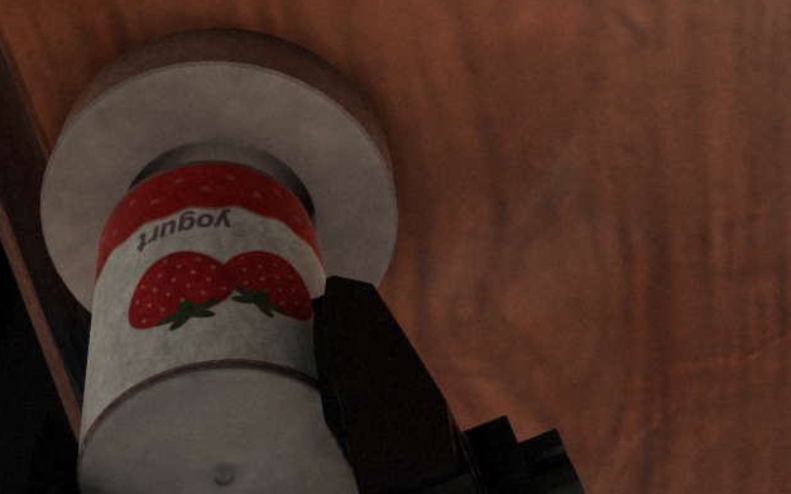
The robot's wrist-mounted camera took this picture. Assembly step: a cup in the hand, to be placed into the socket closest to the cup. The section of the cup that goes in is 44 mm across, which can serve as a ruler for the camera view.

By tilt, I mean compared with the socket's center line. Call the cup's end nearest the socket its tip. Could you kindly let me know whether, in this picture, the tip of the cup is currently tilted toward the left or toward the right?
The tip is tilted toward the left.
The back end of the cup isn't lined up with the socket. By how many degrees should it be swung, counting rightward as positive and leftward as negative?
-7°
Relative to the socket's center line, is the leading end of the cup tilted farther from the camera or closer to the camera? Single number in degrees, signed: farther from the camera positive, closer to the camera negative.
-1
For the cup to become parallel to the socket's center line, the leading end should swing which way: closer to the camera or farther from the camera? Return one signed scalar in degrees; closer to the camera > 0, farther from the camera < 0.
-1
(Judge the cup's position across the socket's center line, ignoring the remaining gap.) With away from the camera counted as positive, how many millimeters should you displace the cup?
12.3 mm
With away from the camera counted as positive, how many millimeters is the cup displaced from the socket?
-12.3 mm
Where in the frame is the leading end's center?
(208, 250)
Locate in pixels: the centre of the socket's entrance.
(219, 226)
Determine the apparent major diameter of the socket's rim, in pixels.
195 px
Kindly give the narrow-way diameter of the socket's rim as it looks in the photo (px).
163 px
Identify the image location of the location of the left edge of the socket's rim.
(121, 212)
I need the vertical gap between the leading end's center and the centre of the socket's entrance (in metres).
0.0286 m
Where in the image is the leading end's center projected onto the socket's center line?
(209, 300)
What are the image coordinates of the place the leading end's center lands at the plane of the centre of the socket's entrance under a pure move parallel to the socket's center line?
(219, 180)
